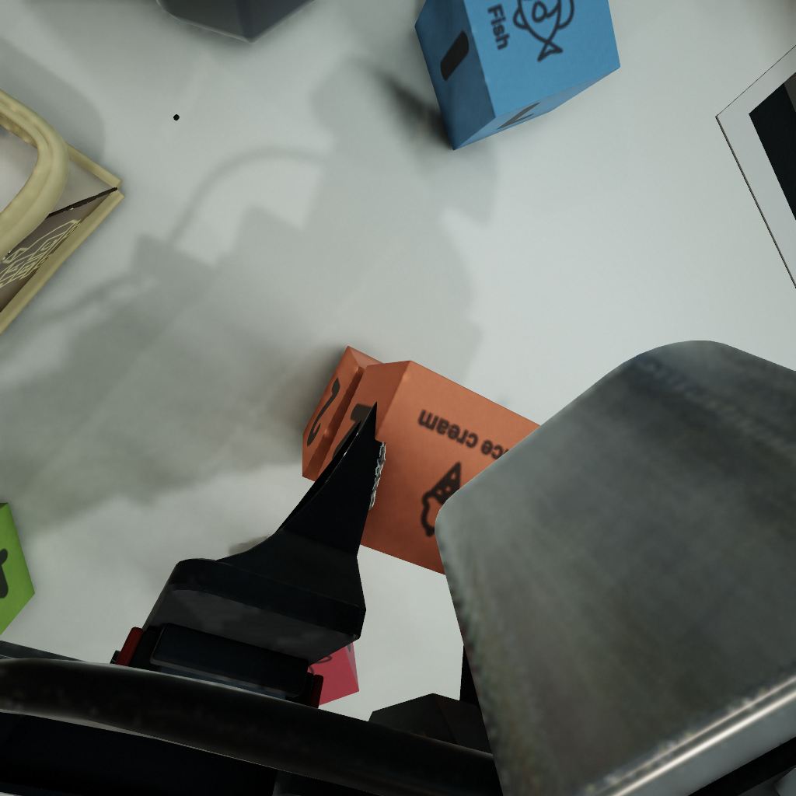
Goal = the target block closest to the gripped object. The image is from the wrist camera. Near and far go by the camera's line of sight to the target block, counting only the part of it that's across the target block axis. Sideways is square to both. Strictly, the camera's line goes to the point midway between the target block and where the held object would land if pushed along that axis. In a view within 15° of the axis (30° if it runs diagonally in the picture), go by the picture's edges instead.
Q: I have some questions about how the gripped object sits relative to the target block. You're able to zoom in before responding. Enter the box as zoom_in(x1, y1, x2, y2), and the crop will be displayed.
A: zoom_in(250, 290, 580, 620)
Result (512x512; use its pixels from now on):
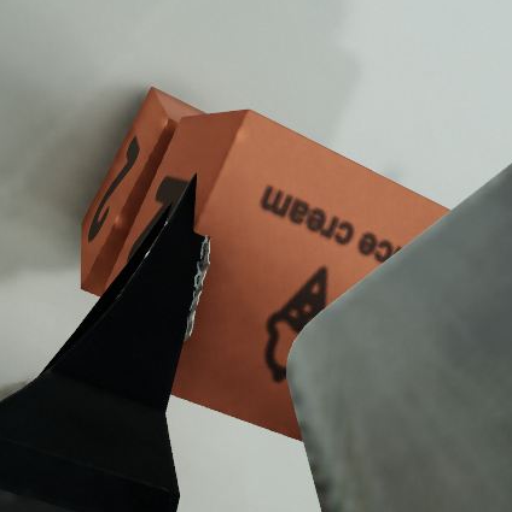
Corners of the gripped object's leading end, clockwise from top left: (181, 115), (354, 199), (276, 380), (93, 310)

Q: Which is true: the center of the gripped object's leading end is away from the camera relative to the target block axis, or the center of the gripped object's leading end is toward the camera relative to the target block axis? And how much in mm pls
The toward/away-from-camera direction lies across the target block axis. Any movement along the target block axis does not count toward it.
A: Toward, 0.9 mm
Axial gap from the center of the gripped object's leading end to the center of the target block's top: 12.0 mm

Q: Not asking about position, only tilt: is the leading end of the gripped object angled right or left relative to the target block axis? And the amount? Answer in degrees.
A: Left, 11°

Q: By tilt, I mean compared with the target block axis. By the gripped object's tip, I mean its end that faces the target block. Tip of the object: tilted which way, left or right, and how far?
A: 11° to the left
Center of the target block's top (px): (210, 243)
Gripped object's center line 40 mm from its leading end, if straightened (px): (270, 331)
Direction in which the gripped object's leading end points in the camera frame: [-0.29, -0.04, 0.96]
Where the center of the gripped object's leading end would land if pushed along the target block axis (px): (221, 234)
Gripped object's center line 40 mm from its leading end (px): (293, 284)
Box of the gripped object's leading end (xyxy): [93, 115, 354, 380]

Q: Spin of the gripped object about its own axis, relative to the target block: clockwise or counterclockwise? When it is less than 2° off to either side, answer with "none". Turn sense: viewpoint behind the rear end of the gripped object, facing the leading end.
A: none

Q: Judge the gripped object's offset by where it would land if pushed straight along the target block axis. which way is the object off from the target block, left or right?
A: right

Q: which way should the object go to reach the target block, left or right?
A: left

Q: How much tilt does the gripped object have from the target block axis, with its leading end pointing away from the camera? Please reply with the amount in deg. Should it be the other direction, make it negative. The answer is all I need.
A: +9

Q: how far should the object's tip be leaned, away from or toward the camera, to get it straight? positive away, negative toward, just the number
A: -9°
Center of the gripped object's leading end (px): (230, 252)
